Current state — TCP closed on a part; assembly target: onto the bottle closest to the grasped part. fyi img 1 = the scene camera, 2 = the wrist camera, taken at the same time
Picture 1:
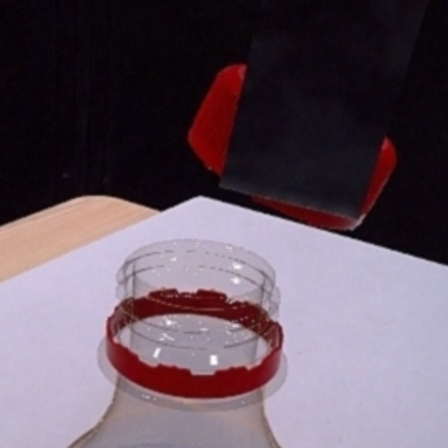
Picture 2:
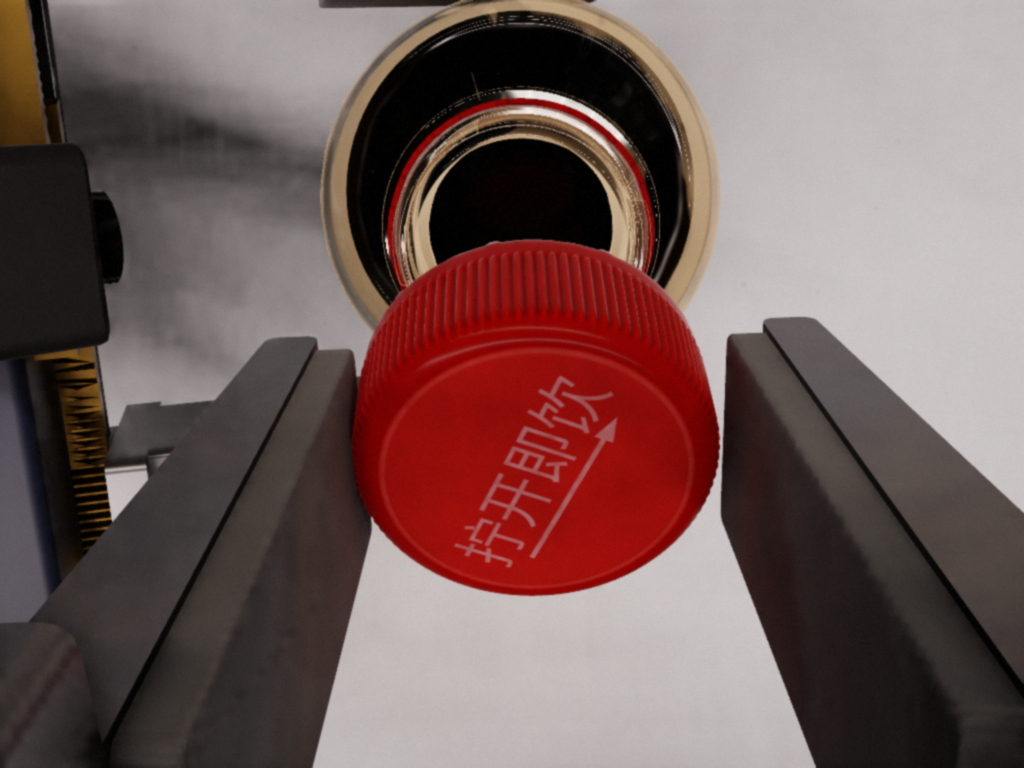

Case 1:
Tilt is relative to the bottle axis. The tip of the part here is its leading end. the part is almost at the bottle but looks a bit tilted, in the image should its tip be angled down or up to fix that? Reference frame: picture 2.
its tip should be angled down.
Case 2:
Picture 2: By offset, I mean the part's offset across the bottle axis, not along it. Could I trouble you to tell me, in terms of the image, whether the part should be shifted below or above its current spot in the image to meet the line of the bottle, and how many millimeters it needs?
Above, 10.3 mm
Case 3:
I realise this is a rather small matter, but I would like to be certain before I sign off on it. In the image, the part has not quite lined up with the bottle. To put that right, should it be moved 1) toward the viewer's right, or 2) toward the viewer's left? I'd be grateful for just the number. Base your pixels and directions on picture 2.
2
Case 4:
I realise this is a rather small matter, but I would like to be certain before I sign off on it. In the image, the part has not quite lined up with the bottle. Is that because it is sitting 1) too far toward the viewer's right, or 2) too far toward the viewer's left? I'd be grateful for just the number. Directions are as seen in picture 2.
1
